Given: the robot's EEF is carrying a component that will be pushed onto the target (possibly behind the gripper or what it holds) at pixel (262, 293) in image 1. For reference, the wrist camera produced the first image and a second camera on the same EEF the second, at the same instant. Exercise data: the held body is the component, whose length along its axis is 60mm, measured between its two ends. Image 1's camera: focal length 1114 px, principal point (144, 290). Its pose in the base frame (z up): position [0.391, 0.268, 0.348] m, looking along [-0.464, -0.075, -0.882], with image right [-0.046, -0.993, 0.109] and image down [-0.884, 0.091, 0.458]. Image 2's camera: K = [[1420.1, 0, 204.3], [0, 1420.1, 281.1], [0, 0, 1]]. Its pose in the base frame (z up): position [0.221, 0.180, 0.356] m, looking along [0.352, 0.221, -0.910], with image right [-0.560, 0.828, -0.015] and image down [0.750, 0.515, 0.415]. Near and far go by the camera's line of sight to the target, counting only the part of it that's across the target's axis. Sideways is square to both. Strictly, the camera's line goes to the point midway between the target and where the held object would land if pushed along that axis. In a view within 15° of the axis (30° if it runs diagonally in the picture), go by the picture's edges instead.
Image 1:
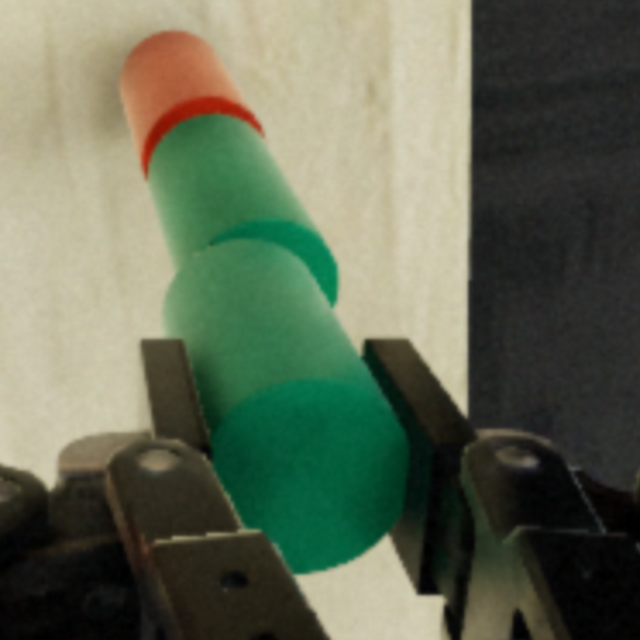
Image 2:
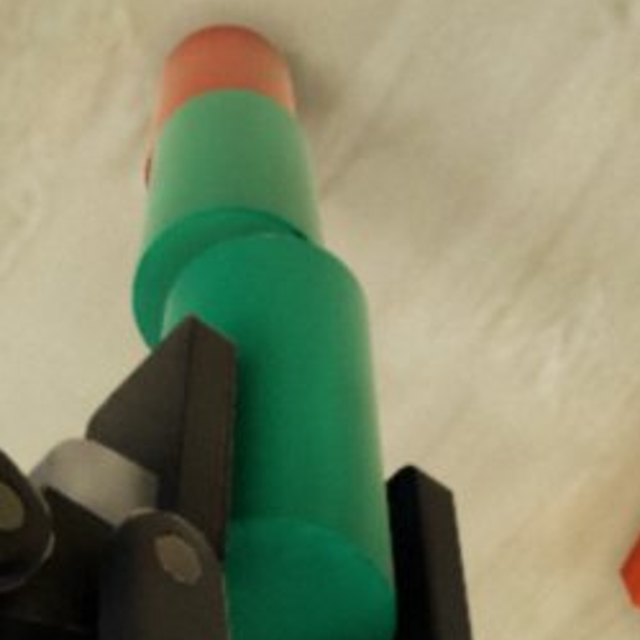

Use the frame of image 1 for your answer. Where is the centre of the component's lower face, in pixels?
(241, 314)
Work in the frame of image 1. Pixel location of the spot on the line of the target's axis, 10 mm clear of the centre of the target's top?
(273, 319)
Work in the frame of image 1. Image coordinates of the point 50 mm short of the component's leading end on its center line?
(291, 447)
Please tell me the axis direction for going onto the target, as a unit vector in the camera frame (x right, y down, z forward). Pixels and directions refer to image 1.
[-0.11, -0.46, 0.88]
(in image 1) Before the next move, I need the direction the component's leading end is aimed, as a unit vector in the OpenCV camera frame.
[-0.06, -0.35, 0.93]
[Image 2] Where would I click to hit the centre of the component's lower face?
(267, 320)
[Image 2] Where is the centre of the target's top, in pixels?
(232, 302)
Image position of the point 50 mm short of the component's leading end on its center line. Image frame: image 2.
(262, 561)
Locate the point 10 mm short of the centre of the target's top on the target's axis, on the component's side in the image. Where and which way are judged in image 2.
(232, 333)
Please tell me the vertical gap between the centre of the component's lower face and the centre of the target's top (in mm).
3.9 mm
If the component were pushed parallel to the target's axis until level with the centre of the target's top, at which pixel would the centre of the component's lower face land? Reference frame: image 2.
(266, 309)
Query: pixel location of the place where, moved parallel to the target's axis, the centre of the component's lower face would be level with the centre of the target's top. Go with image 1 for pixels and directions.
(237, 304)
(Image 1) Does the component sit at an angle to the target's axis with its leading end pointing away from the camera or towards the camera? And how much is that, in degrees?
away, 7°
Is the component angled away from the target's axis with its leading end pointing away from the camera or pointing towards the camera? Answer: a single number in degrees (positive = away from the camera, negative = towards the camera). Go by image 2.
-7
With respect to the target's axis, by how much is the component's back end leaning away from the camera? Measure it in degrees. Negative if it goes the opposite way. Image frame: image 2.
7
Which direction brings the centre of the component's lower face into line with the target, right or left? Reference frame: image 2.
left
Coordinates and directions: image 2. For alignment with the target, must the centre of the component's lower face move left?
yes
